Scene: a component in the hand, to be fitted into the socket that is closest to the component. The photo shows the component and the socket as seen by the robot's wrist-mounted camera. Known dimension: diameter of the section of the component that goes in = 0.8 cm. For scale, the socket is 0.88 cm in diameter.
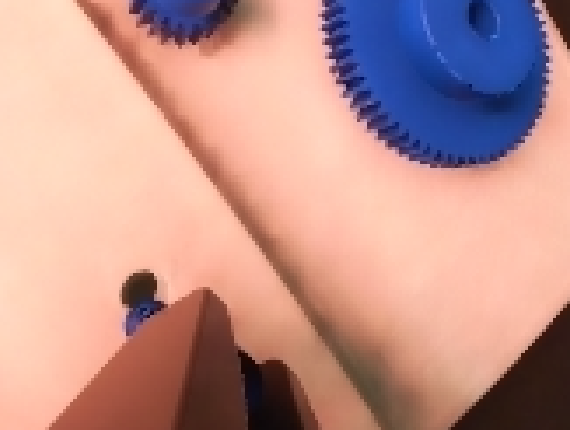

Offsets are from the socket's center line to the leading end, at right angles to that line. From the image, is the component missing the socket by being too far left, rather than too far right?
Yes
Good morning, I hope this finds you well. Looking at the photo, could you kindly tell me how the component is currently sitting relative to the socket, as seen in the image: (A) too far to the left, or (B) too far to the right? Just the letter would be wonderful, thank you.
A
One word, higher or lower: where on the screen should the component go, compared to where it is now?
higher
